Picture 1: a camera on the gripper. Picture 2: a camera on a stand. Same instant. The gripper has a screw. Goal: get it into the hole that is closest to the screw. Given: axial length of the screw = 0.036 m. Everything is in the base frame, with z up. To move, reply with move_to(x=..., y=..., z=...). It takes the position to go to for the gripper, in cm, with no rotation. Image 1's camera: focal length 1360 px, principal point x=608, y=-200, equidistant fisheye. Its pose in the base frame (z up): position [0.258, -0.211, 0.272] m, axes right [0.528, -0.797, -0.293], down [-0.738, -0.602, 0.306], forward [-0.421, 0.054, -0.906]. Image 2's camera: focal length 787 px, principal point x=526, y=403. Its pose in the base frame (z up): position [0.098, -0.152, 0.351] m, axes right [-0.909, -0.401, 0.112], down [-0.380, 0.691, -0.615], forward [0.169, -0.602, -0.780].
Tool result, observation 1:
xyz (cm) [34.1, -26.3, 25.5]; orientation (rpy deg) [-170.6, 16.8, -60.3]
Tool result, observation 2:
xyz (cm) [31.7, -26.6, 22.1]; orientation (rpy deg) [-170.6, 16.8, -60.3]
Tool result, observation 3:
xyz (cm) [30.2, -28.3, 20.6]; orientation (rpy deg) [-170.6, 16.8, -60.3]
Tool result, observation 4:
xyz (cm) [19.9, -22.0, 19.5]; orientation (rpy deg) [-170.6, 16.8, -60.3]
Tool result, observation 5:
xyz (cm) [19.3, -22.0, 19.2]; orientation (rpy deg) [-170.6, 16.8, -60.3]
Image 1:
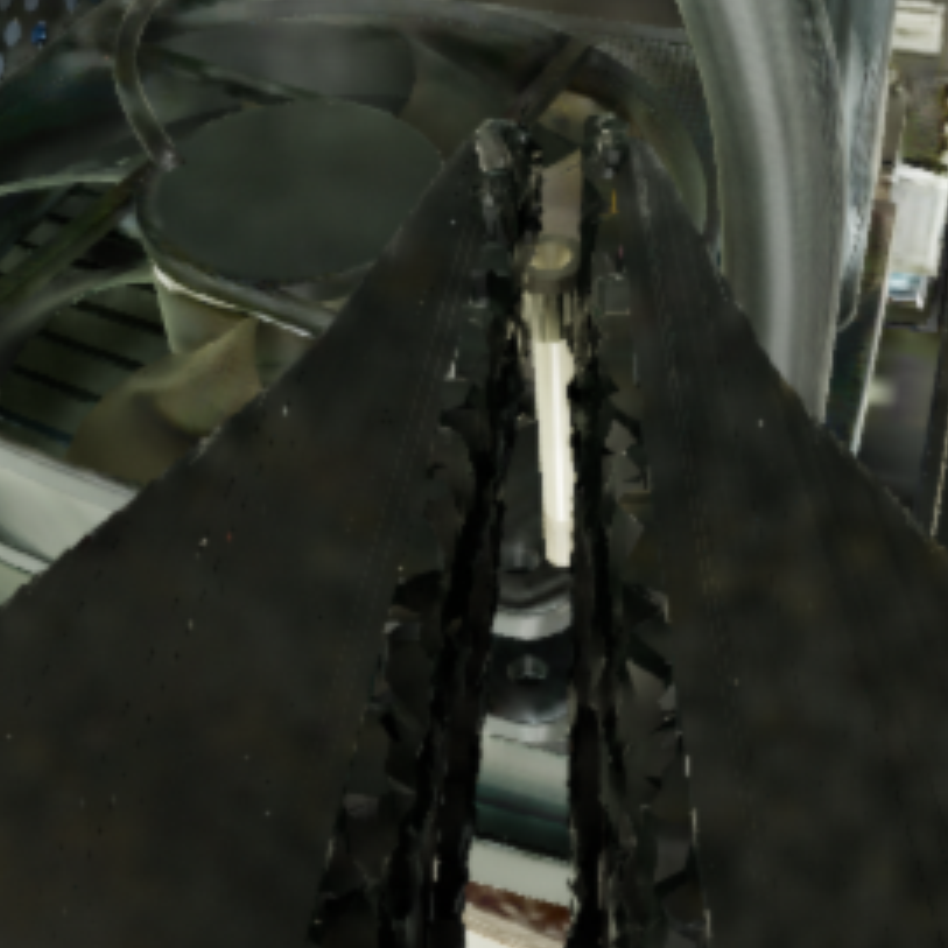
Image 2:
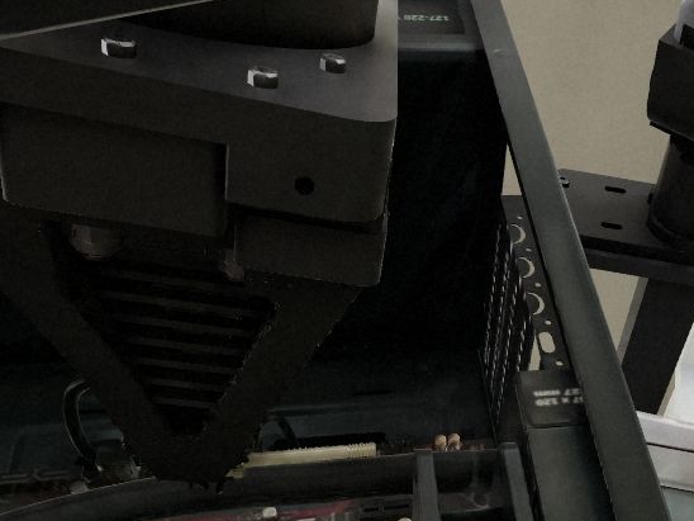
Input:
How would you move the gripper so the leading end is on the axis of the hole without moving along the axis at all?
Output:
move_to(x=18.9, y=-21.4, z=18.7)
